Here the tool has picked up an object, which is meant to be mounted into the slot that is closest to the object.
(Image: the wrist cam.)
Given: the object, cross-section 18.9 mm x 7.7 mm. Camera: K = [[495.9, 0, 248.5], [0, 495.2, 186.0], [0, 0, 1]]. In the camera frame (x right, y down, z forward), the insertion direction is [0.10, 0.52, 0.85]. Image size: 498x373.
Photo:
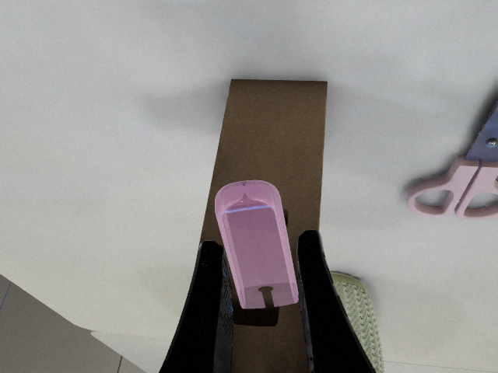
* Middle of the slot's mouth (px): [246, 310]
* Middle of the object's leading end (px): [268, 295]
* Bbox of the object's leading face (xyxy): [239, 282, 298, 308]
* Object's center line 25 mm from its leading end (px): [262, 267]
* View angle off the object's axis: 18°
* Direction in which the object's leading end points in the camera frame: [0.10, 0.50, 0.86]
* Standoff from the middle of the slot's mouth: 3 mm
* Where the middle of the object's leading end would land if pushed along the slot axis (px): [269, 298]
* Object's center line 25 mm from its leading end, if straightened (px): [263, 265]

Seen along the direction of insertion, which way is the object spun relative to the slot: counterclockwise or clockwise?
It's spun counterclockwise.

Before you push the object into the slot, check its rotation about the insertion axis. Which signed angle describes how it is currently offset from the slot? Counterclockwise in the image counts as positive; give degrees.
+12°

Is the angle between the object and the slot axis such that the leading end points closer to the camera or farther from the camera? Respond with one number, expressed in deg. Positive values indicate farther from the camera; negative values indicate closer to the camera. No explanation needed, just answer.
1

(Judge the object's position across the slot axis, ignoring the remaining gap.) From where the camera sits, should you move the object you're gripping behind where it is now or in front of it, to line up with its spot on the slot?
In front

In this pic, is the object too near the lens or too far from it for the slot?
Too far

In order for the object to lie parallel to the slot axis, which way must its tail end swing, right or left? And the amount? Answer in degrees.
1° right

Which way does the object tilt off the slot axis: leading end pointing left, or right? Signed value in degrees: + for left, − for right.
-1

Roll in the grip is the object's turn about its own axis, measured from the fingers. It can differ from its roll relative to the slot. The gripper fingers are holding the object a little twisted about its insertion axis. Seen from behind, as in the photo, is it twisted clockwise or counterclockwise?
Counterclockwise

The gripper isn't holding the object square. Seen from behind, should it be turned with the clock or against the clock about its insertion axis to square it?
It should be turned with the clock.
